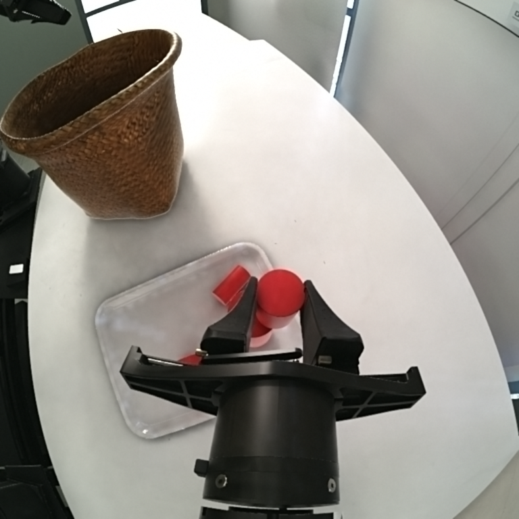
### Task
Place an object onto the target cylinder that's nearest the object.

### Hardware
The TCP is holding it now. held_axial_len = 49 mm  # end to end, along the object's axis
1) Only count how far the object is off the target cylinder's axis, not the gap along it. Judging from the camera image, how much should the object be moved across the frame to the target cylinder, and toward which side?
19.5 mm toward the left
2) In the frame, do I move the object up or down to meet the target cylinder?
down
